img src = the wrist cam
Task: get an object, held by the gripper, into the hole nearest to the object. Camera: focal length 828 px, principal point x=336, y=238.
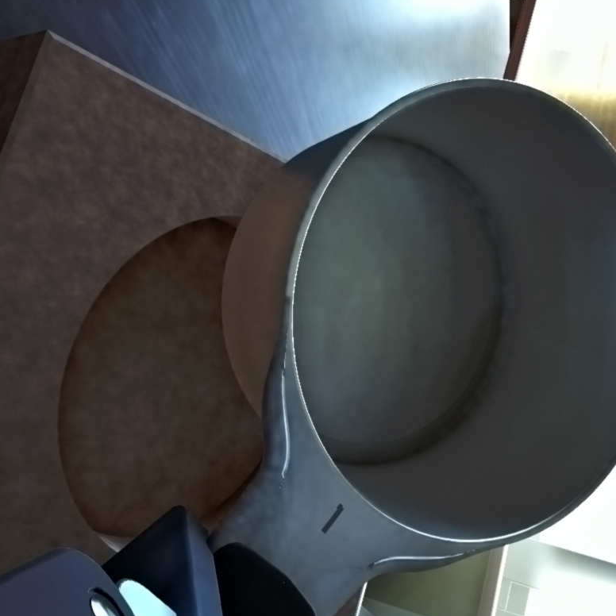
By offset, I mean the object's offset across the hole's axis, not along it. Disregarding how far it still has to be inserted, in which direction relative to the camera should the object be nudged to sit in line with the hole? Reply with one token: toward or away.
toward
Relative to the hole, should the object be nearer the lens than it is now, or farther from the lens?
Nearer
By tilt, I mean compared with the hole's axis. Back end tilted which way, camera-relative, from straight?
Toward the camera.
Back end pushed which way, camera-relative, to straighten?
Away from the camera.
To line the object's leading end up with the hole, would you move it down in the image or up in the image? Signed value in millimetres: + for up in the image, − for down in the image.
-29.5
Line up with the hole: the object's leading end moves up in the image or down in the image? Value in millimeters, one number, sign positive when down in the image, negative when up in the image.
29.5
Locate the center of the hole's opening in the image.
x=225, y=391
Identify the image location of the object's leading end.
x=377, y=298
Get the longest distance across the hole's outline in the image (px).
364
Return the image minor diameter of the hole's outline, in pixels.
279
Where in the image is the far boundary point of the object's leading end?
x=504, y=335
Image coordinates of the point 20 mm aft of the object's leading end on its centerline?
x=424, y=303
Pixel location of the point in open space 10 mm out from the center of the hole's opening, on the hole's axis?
x=251, y=400
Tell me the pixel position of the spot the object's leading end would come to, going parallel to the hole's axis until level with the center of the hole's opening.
x=307, y=286
